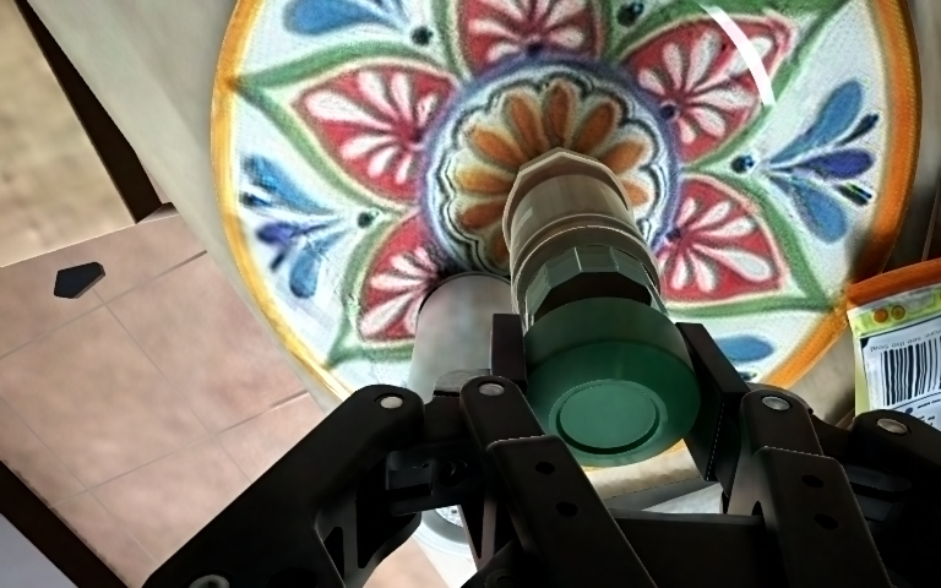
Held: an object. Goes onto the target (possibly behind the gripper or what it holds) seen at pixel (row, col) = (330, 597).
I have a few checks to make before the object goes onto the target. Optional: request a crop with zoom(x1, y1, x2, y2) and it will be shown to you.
zoom(460, 230, 750, 520)
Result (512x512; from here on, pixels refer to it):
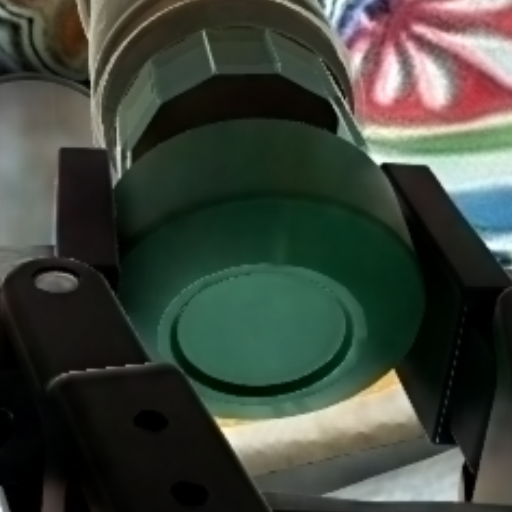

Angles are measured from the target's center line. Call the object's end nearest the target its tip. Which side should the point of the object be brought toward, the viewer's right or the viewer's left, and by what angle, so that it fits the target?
The viewer's left, 5°

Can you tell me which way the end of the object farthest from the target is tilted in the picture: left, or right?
Left

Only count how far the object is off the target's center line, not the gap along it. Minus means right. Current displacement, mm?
1 mm

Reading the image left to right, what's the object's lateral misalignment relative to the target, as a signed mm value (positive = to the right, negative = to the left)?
-1 mm

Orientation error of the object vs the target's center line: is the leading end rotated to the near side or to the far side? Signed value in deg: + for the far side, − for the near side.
-11

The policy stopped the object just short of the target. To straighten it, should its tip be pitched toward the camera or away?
Its tip should be pitched away from the camera.

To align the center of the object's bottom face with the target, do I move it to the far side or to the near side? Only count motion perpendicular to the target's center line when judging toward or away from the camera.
Near side

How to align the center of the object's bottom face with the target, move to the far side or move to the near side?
Near side

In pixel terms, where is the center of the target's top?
x=242, y=177

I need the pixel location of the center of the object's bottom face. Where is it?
x=247, y=234

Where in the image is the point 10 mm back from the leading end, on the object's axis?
x=254, y=287

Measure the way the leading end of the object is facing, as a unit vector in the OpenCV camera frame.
[0.06, -0.61, 0.79]

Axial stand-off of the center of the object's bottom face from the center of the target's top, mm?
7 mm

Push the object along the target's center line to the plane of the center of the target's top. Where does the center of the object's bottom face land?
x=240, y=207
